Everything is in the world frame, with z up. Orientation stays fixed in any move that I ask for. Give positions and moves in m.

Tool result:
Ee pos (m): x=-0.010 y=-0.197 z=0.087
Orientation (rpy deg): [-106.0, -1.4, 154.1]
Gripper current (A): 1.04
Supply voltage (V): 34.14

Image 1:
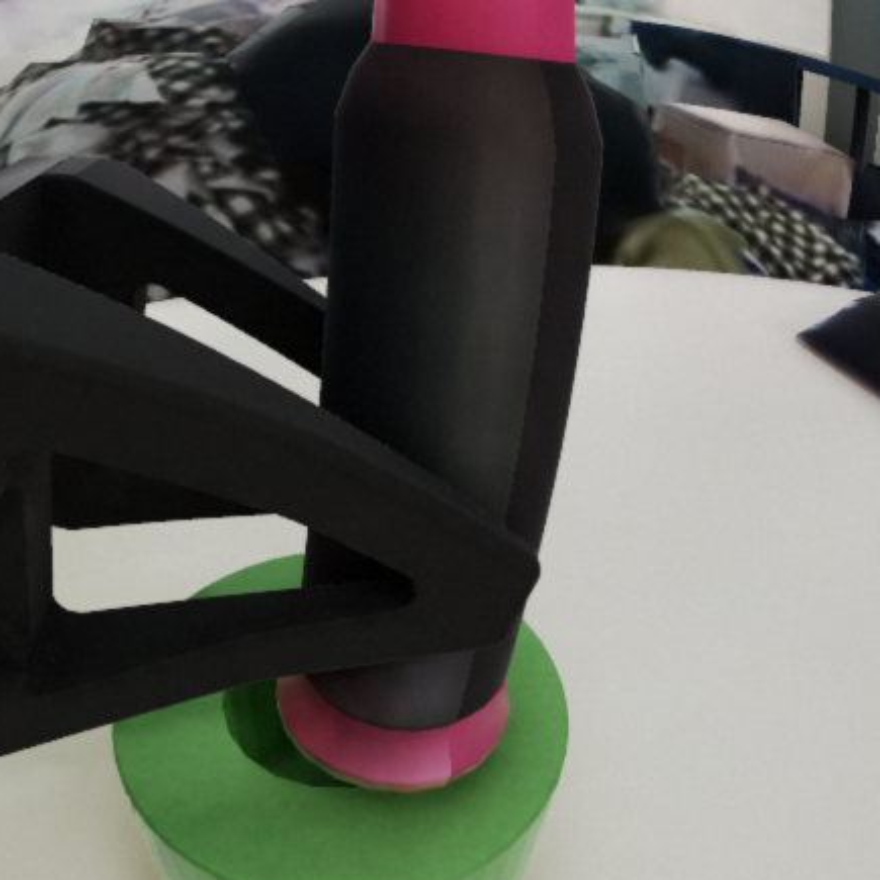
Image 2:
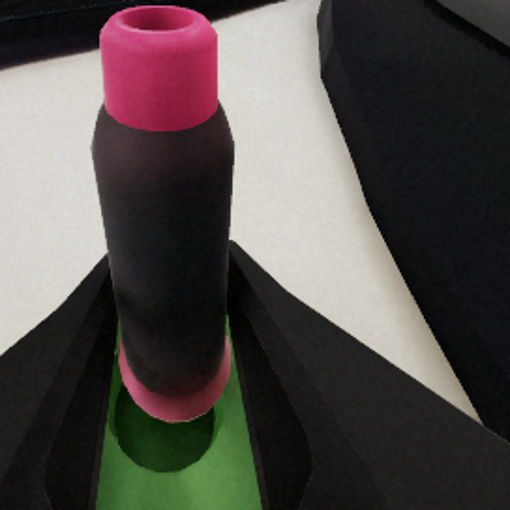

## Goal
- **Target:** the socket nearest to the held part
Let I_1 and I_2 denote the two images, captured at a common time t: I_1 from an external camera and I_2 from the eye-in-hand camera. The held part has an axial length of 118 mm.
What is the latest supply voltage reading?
34.14 V
